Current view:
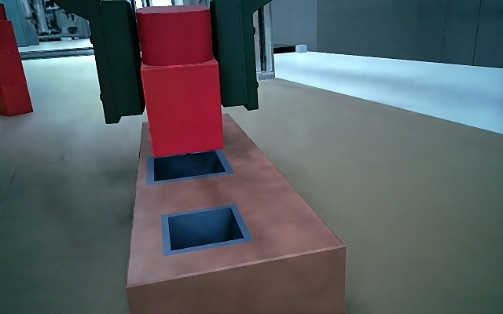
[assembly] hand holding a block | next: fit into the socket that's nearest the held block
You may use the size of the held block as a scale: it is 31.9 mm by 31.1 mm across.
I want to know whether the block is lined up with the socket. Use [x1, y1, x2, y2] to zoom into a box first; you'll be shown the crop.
[100, 0, 400, 300]
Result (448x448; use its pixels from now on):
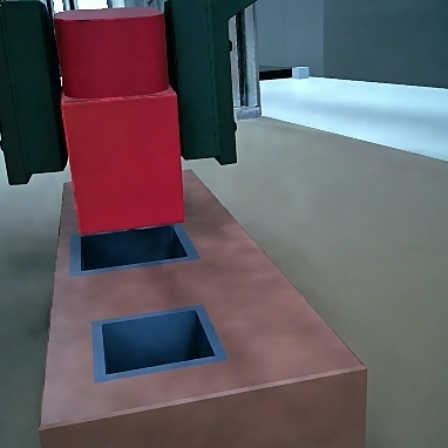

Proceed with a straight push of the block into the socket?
No. Swing the block's top 8° farther from the camera, pivoting on its lower end. Shift the block 0.7 mm left. Then slide it straight in.

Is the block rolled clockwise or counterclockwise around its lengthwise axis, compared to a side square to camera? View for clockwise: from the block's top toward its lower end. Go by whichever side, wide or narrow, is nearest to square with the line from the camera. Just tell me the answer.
counterclockwise

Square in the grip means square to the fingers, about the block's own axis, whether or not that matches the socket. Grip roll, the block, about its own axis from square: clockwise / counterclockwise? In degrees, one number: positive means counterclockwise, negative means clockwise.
1

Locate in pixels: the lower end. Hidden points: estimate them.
x=129, y=207

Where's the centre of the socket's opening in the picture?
x=130, y=246

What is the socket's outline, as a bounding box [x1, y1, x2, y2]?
[80, 225, 188, 271]

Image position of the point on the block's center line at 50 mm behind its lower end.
x=111, y=45

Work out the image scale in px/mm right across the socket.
3.1

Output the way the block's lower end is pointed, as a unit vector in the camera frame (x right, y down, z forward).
[0.02, 0.89, 0.45]

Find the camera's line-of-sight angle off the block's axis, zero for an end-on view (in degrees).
67°

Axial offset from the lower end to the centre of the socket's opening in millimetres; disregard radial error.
13.1 mm

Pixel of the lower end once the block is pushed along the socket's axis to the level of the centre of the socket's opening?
x=133, y=246
